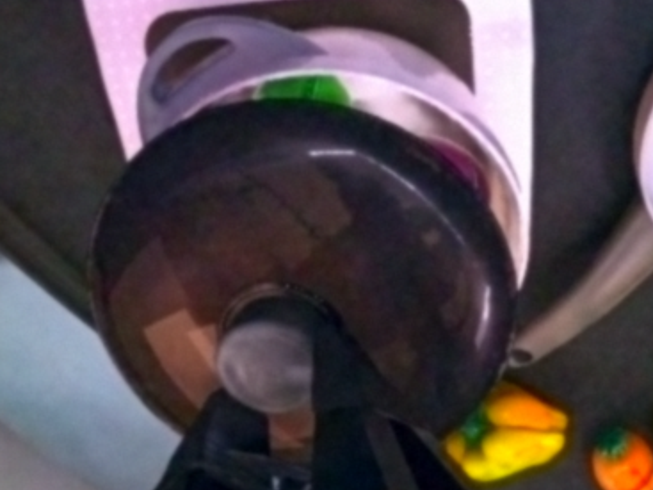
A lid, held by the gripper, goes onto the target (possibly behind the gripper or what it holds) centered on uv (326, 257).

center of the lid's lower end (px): (293, 312)
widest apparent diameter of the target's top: 396 px
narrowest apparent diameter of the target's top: 315 px
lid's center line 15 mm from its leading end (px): (282, 344)
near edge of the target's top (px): (365, 73)
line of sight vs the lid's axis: 33.0°
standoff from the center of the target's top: 23.8 mm
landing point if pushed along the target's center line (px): (306, 257)
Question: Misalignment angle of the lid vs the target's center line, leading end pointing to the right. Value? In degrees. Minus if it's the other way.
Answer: 3.1
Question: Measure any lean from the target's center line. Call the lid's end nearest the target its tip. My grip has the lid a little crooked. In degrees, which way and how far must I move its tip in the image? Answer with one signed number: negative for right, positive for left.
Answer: 3.1°
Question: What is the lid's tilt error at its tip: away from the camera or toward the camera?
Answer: The tip is off by 11.3° away from the camera.
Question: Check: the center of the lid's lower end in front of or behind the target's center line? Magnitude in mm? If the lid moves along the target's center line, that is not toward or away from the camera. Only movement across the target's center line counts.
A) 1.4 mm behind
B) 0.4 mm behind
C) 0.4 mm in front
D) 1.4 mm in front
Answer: A
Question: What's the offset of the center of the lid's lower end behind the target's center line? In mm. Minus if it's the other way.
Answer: 1.4
